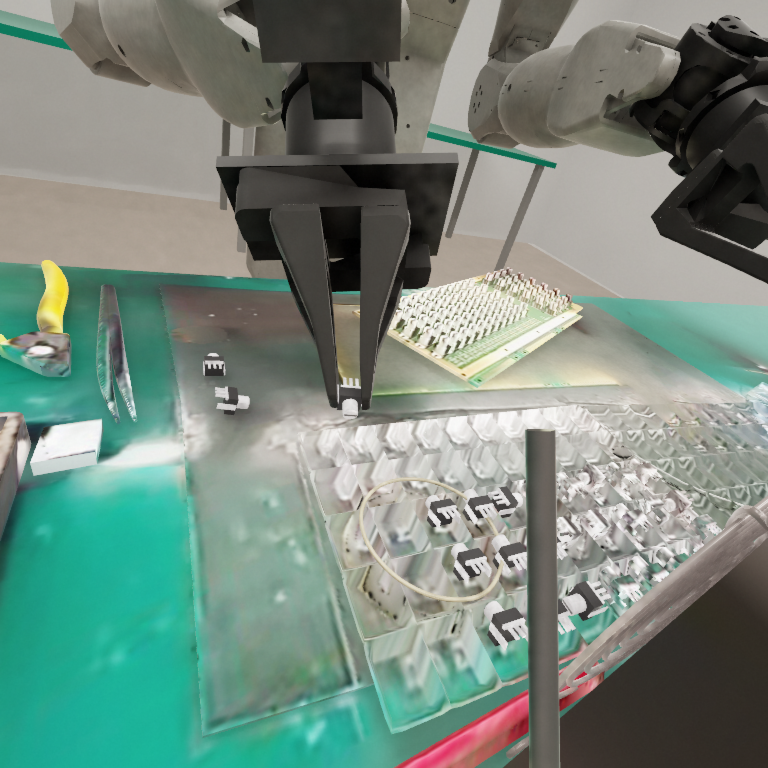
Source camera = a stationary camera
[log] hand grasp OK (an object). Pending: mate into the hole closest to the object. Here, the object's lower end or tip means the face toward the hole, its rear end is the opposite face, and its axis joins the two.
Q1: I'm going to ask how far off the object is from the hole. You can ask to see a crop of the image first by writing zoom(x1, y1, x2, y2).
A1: zoom(280, 350, 410, 480)
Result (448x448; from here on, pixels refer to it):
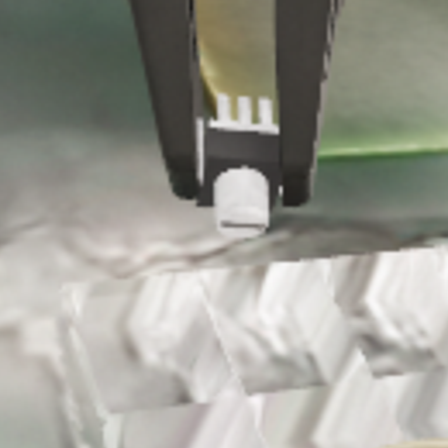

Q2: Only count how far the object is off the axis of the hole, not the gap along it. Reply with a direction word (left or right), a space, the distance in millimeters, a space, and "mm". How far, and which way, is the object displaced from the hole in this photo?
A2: right 6.1 mm

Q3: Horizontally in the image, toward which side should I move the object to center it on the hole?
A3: The left.

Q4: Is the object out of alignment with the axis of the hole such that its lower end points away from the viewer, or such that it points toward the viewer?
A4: away

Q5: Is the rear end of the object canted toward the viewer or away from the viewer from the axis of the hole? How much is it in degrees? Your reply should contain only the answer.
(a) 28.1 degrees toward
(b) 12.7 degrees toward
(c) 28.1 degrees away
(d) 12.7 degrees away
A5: b
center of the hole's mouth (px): (149, 341)
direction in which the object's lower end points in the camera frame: [-0.22, 0.66, 0.72]
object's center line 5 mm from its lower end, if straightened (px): (241, 163)

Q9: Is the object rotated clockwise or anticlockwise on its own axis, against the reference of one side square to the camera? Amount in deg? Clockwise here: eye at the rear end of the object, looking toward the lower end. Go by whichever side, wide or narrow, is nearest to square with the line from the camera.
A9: anticlockwise, 13.3 degrees
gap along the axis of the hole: 25.3 mm

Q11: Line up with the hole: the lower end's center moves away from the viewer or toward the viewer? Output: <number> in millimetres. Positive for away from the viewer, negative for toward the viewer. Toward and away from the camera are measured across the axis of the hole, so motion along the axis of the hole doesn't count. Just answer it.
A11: -1.8

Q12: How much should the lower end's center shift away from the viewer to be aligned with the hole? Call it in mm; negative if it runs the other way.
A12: -1.8
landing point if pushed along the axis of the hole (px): (197, 342)
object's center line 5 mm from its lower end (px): (240, 169)
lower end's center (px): (233, 194)
